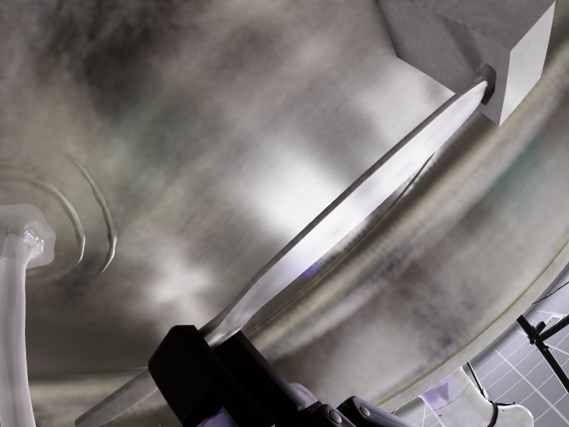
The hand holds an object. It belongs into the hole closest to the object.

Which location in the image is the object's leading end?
(486, 83)
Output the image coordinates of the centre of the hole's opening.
(485, 85)
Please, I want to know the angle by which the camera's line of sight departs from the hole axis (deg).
57°
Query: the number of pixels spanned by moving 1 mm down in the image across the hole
3.4
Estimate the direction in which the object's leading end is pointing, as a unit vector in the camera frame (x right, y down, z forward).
[0.72, -0.67, -0.16]
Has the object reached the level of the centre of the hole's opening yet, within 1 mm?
yes
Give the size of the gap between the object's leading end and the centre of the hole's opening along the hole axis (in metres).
0.0004 m
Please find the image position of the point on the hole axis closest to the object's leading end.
(484, 86)
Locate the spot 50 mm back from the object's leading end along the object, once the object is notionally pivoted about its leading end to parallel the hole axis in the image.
(368, 200)
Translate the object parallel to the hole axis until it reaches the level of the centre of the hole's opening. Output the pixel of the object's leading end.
(487, 82)
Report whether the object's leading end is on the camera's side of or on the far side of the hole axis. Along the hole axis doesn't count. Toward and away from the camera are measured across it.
camera's side
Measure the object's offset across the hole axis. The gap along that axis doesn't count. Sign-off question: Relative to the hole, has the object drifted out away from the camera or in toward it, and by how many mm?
In toward the camera, 1.9 mm
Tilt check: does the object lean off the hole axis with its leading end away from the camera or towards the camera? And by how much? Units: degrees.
away, 5°
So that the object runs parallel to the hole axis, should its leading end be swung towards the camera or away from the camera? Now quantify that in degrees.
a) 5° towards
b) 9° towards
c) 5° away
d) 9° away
a
